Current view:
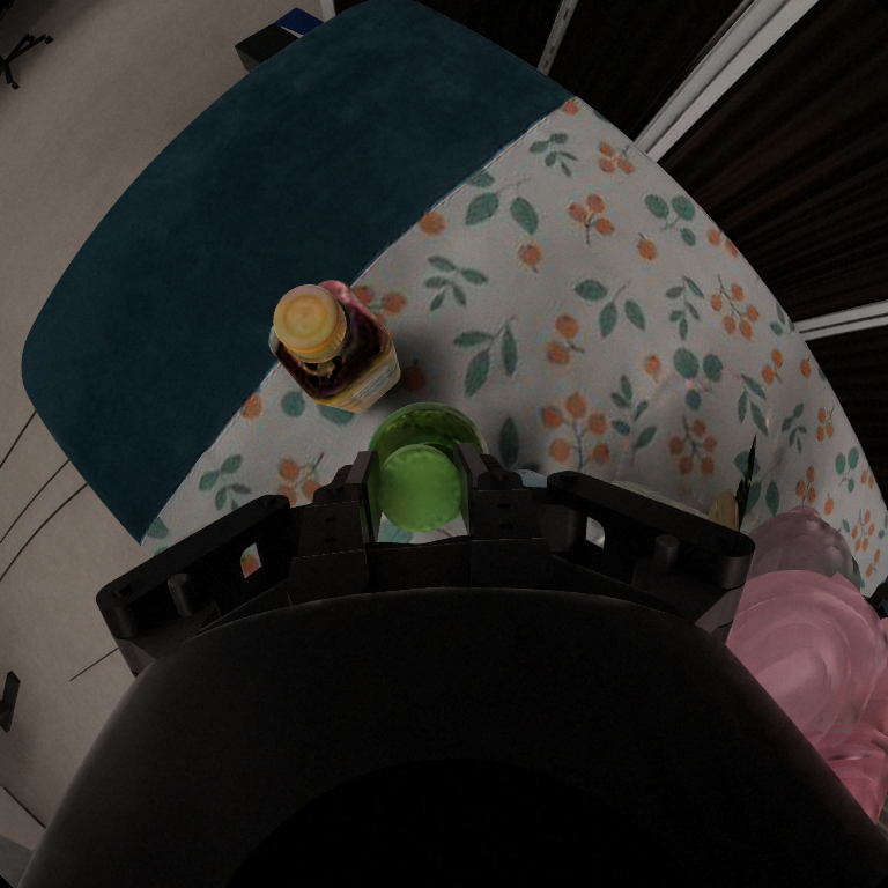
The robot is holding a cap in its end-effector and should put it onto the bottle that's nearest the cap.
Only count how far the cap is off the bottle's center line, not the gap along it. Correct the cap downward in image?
No
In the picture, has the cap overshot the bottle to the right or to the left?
It has overshot to the left.
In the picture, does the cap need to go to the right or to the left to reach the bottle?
It needs to go to the right.
